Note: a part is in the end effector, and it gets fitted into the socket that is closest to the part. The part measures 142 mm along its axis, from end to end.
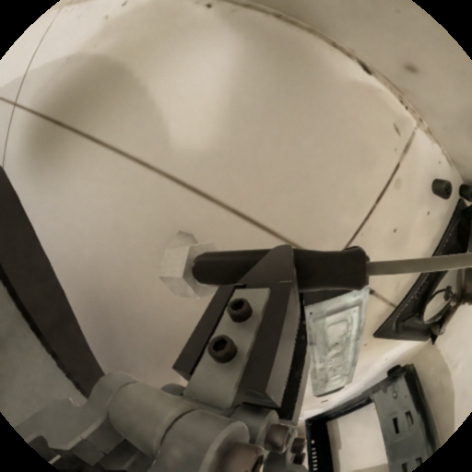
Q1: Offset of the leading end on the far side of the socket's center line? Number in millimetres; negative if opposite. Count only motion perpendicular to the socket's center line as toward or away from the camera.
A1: -9.0

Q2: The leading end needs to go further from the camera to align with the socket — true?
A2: Yes

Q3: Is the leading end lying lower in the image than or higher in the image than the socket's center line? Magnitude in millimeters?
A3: 0.6 mm higher

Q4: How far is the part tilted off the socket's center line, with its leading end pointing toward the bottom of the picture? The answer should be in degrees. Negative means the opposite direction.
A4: -3.0

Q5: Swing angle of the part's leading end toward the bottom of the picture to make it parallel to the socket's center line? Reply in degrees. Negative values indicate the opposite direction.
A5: 3.0

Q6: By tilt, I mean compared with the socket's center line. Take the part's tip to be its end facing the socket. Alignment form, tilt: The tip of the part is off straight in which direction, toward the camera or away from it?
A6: The tip is off straight by 5.9° toward the camera.

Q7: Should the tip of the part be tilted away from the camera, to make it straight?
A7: Yes

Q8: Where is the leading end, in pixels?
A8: [201, 268]

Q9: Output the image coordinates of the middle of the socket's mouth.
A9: [206, 269]

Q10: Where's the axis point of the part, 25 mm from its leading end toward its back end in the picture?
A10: [239, 270]

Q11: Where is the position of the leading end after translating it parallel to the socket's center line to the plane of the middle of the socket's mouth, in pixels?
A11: [194, 268]

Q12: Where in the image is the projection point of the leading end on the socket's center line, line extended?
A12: [213, 269]

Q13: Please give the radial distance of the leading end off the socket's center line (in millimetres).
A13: 9.0
